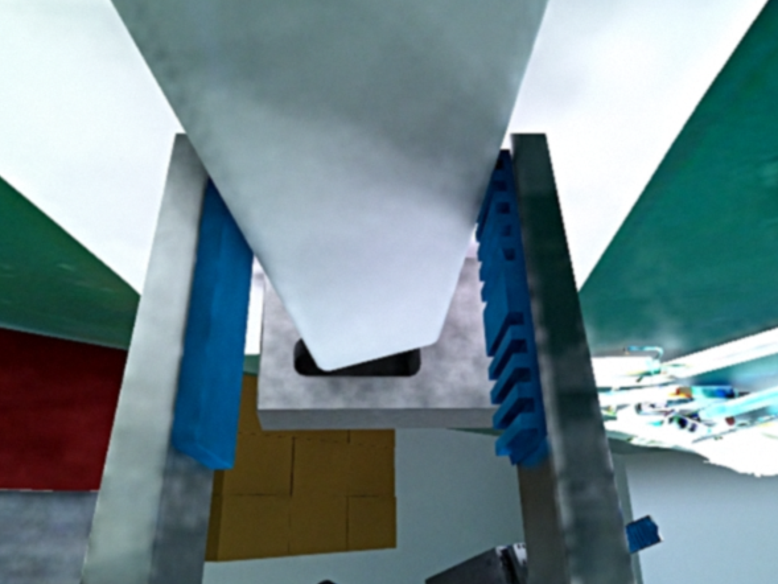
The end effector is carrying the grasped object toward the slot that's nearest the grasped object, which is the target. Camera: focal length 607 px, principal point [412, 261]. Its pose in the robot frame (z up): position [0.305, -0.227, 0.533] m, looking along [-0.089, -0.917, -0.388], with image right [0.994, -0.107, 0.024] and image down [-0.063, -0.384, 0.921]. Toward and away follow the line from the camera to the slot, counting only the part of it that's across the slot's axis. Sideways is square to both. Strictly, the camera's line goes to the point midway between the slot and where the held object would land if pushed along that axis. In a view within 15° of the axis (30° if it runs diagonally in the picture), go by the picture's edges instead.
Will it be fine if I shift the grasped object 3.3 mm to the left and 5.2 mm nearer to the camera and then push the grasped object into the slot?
No. Tilt the grasped object's tail end 7° to the right and 5° further from the camera, pivoting on its leading end. Turn it 13° clockwise, as seen from its tail end. Then make that move, and guide it straight in.
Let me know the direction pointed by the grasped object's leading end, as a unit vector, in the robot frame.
[-0.14, -0.99, -0.04]
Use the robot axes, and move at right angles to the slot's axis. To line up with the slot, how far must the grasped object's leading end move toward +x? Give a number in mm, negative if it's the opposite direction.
-4.9
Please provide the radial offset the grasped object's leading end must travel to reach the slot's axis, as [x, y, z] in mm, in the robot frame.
[-4.9, 1.4, 3.6]
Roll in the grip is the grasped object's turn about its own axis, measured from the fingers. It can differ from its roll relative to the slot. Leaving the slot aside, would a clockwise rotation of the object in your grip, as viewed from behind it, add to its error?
No
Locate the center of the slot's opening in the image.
[358, 356]
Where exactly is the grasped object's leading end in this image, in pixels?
[376, 339]
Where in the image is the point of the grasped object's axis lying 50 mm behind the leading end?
[372, 291]
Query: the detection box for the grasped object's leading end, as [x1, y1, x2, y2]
[310, 306, 443, 373]
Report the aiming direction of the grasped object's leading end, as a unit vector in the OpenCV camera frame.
[-0.04, 0.35, 0.93]
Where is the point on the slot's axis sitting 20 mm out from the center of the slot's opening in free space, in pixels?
[364, 340]
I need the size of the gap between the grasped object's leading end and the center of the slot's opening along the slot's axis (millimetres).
8.8 mm
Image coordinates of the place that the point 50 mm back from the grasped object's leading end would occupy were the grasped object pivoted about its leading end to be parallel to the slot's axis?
[402, 284]
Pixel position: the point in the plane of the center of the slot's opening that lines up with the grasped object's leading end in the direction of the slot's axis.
[373, 346]
